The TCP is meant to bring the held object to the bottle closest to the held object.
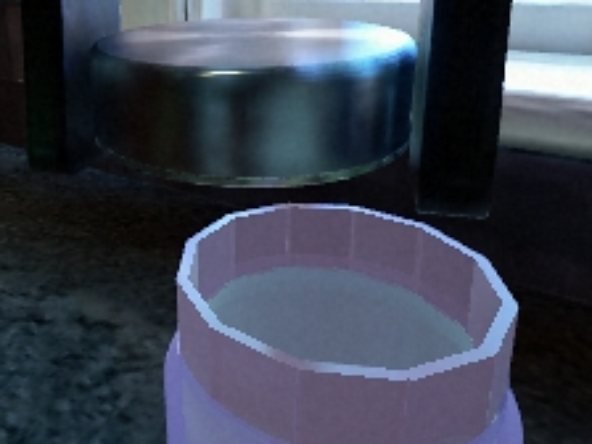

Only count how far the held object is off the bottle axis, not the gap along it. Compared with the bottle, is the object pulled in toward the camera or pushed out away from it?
Pushed out
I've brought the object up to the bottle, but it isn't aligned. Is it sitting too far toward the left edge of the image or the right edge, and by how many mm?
The left edge, 11.9 mm
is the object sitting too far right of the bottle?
no
